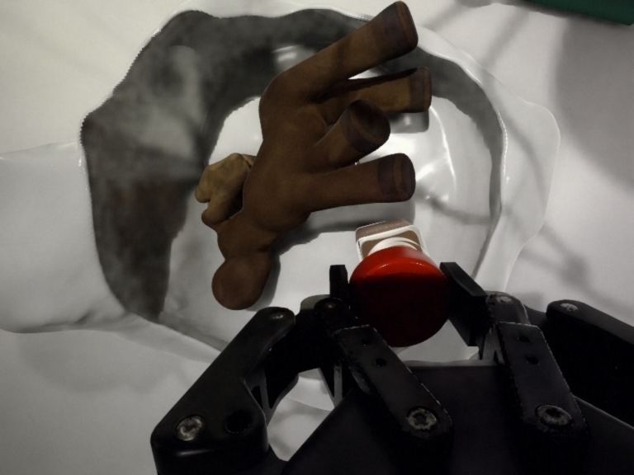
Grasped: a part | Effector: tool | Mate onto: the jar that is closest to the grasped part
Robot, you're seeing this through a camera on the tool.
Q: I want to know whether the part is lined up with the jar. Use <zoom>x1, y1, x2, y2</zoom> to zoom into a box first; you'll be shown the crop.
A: <zoom>330, 210, 500, 380</zoom>
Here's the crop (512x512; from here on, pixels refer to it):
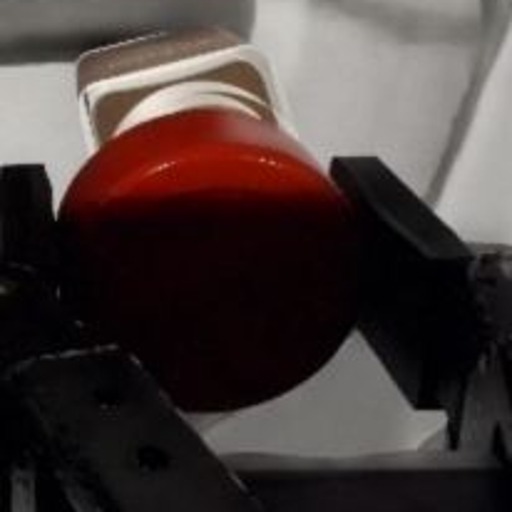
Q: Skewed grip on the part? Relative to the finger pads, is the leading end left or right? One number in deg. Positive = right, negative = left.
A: 0
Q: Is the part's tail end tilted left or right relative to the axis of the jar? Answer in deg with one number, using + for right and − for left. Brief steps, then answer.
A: Leading end at [194, 240]
10 mm back along its center line: [207, 271]
If it were straight, that would be at [202, 259]
The difference has a component of 6.2 px right
At about 6.95 px/mm, that's 6.2 / 6.95 = 0.9 mm
Its tail end leans asin(0.9 / 10) = 5° that way, so its leading end points left
So: 5
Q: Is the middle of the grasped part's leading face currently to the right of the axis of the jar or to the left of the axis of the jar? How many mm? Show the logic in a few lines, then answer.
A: Leading end at [194, 240], jar at [209, 189]
Gap along the axis ≈ 35.8 mm
Pushed straight on, it lands at [172, 189]
Its miss has a component of 36.9 px left
Scale that way ≈ 5.36 px/mm
Offset = 36.9 / 5.36 = 6.9 mm
So: left, 6.9 mm
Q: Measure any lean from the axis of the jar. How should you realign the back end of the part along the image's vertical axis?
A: Tilt it up
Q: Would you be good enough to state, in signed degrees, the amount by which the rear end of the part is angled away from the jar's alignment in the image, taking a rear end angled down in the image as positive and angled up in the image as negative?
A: +11°
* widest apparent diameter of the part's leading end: 288 px
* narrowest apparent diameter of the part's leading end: 250 px
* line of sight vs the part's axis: 29°
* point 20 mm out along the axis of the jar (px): [224, 215]
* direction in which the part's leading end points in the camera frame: [0.02, -0.31, 0.95]
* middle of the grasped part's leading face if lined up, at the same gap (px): [239, 240]
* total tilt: 12°
